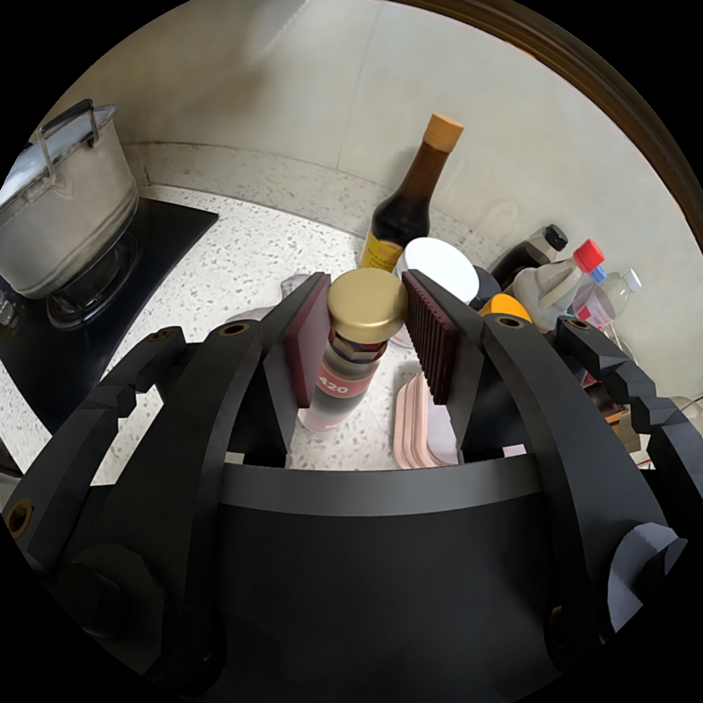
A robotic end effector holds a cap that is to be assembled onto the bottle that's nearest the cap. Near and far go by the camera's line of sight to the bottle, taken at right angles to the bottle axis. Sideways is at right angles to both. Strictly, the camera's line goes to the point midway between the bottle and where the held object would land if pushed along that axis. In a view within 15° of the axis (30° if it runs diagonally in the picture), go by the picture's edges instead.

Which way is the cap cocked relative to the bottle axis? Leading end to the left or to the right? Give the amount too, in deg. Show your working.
Leading end at x=367, y=311
10 mm back along its center line: x=367, y=296
If it were straight, that would be at x=374, y=298
The difference has a component of 7.2 px to the left
At about 2.47 px/mm, that's 7.2 / 2.47 = 2.9 mm
Its tail end leans asin(2.9 / 10) = 17° that way, so its leading end points to the right
=> Right, 17°

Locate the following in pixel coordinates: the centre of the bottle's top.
x=362, y=326

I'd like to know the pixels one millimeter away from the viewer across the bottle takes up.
1.8

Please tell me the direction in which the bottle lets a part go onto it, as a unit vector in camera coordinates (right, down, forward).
[-0.21, 0.41, 0.89]

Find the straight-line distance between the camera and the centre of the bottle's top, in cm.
12.3 cm

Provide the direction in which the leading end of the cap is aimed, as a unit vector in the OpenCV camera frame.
[0.06, 0.51, 0.86]

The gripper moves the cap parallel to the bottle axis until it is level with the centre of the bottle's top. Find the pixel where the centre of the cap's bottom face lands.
x=362, y=322
